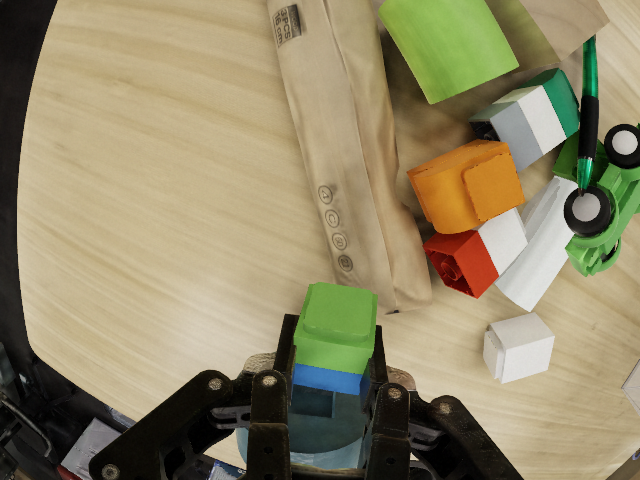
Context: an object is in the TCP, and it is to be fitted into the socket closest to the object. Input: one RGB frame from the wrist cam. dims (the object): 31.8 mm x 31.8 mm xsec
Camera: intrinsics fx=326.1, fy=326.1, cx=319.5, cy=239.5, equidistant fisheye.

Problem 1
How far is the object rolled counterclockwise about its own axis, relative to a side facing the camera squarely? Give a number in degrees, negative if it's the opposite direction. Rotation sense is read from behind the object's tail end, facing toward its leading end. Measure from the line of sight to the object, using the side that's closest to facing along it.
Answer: -1.3

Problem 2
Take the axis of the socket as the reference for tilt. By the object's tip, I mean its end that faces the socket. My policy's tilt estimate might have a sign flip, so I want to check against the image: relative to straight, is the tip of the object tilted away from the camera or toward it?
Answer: The tip is tilted away from the camera.

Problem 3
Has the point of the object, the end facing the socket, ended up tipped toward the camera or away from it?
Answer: Away from it

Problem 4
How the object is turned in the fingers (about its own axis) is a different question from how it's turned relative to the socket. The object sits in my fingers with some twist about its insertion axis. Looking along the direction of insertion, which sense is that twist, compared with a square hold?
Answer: Clockwise

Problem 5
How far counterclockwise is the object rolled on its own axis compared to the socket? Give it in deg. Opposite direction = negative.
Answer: -5.2

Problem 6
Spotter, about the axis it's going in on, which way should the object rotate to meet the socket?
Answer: Counterclockwise

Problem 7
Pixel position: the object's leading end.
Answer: [331, 363]

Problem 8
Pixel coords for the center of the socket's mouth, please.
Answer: [305, 392]

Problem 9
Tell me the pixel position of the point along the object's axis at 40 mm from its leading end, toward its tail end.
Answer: [339, 311]

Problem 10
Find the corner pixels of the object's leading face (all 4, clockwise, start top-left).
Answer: [306, 334], [364, 344], [358, 395], [293, 383]

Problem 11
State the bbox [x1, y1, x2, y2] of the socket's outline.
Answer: [271, 369, 336, 418]

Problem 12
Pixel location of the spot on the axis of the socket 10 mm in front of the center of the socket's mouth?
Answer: [307, 380]

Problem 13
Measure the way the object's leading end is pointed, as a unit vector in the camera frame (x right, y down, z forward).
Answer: [-0.06, 0.82, 0.58]

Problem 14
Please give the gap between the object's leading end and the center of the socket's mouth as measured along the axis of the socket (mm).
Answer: 23 mm

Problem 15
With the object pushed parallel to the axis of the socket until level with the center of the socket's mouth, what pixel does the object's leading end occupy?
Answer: [326, 394]

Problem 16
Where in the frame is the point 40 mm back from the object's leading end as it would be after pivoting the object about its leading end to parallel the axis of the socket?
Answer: [340, 296]

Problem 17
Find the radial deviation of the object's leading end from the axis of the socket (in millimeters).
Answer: 11 mm
